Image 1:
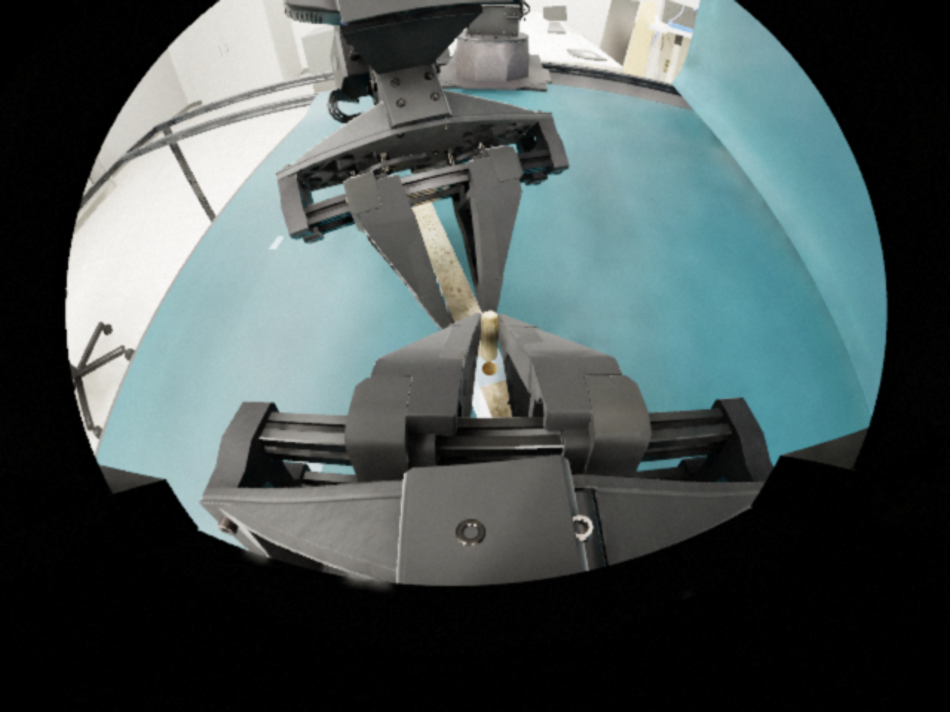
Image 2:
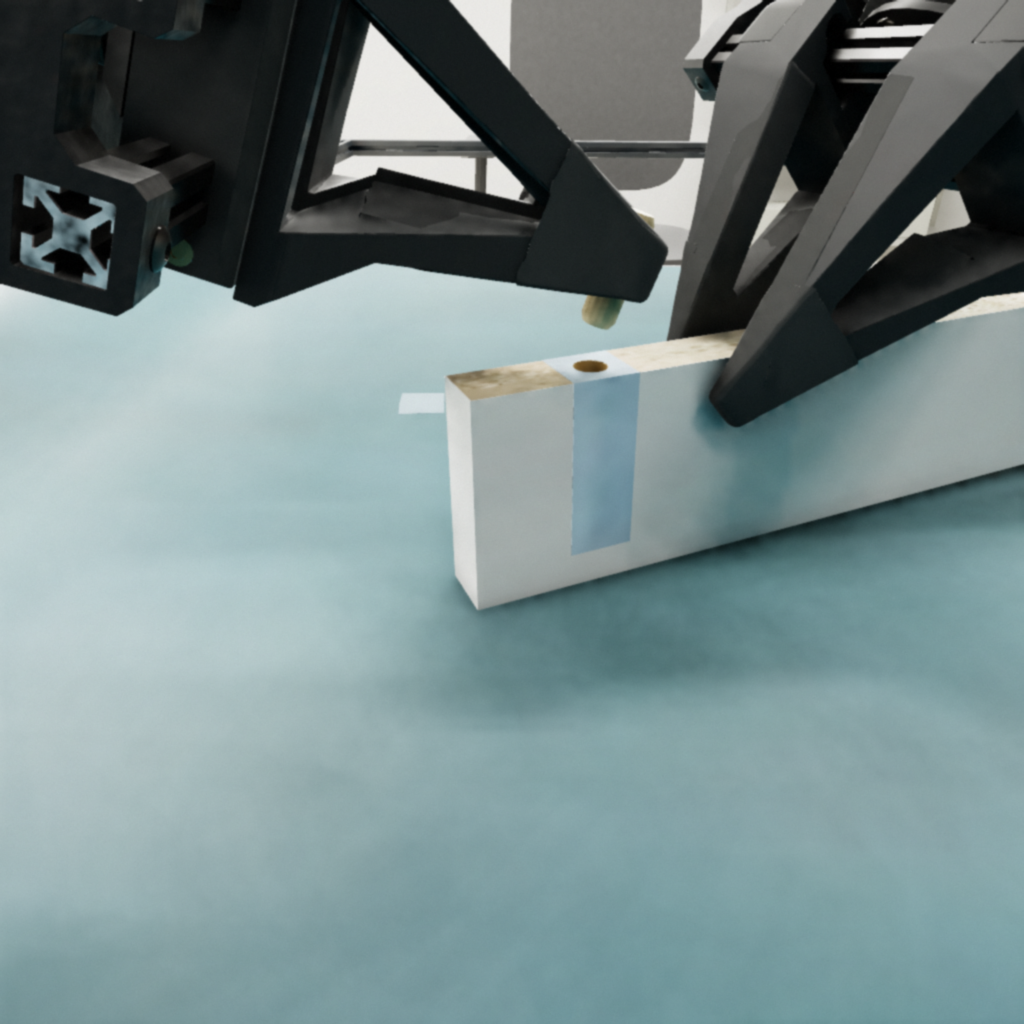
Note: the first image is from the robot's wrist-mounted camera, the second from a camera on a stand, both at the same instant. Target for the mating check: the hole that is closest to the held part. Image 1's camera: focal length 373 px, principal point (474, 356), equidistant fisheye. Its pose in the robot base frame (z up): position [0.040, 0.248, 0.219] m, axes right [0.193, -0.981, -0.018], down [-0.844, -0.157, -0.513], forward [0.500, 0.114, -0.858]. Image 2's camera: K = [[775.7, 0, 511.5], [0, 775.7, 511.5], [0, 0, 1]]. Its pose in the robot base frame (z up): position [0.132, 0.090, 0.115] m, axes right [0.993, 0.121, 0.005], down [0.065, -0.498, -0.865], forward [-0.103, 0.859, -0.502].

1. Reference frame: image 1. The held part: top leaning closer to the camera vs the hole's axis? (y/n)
No
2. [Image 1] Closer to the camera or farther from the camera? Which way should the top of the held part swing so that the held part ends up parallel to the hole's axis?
Closer
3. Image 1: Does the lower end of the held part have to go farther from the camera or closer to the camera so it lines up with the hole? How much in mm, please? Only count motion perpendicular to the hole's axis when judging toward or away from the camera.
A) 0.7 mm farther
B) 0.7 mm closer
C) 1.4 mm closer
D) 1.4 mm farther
B
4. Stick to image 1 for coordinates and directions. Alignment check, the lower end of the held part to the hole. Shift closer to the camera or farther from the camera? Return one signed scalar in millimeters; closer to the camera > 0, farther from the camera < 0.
0.7
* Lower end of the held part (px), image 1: (488, 357)
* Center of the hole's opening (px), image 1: (489, 368)
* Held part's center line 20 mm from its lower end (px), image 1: (489, 323)
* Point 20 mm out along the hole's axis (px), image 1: (490, 347)
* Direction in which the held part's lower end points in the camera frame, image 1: [0.00, 0.76, 0.65]
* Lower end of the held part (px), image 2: (595, 323)
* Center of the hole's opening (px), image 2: (590, 366)
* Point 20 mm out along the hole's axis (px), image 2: (595, 277)
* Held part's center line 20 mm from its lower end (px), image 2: (630, 234)
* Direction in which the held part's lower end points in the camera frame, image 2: [-0.32, 0.82, 0.47]
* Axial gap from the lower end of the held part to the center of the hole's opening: 9.7 mm
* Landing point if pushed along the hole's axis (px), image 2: (593, 365)
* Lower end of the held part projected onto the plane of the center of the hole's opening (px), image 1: (488, 367)
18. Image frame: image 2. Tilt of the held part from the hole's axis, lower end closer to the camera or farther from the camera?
Closer
